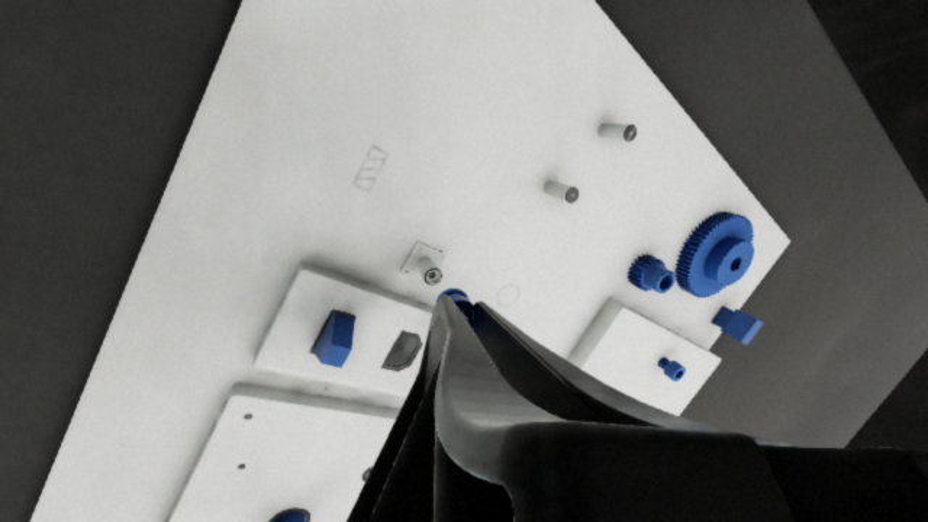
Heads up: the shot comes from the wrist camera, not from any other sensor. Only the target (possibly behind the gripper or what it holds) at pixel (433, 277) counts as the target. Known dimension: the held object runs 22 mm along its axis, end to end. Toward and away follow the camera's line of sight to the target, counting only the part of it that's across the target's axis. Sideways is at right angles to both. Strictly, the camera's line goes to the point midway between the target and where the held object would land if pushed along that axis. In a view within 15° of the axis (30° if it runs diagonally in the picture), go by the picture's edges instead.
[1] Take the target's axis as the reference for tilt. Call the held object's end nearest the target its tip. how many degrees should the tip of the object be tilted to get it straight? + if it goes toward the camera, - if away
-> +13°
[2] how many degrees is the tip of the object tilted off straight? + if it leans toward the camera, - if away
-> -13°
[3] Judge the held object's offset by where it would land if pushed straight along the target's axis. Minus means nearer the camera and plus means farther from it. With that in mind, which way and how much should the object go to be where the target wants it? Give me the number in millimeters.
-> -6.6 mm
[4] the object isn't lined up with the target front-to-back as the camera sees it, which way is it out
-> back, away from the camera
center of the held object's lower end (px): (452, 303)
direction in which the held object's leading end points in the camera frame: [-0.25, -0.22, 0.94]
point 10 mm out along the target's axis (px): (440, 287)
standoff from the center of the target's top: 15.6 mm
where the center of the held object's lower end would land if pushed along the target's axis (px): (440, 287)
